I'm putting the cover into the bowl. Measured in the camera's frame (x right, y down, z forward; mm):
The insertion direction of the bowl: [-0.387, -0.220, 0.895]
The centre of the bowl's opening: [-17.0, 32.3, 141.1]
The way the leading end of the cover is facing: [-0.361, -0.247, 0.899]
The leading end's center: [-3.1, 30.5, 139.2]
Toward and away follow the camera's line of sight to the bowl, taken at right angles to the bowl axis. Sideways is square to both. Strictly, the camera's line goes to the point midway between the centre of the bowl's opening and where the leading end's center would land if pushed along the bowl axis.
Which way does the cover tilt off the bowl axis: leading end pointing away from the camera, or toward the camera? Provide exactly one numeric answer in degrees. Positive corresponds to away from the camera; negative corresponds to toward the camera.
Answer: 0
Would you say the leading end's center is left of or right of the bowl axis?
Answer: right
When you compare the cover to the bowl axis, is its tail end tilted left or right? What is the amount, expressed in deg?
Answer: left, 2°
